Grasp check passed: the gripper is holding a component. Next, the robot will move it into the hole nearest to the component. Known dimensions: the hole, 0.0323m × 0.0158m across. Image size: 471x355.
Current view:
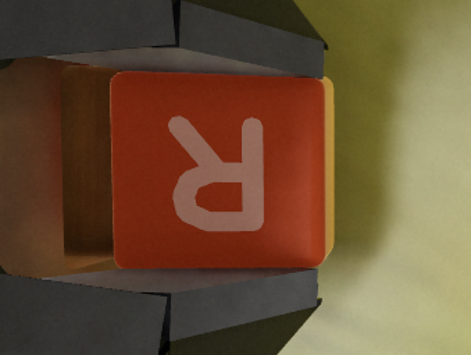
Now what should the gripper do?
Tilt the component's rear end 15° nearer to the camera, pivoting on its leading end. Move the component 3.3 mm further from the camera. Then guide it straight in.
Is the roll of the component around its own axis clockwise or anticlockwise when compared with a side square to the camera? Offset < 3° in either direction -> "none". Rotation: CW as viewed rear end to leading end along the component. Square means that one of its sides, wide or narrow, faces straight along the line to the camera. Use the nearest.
Anticlockwise
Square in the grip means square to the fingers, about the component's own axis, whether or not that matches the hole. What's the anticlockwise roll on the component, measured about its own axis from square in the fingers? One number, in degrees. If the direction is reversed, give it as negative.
7
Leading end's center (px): [123, 167]
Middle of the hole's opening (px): [94, 165]
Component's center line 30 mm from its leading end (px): [323, 169]
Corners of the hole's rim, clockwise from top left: [59, 64], [122, 67], [125, 255], [64, 272]
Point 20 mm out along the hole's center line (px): [216, 168]
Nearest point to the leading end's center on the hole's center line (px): [135, 166]
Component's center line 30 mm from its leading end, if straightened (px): [309, 173]
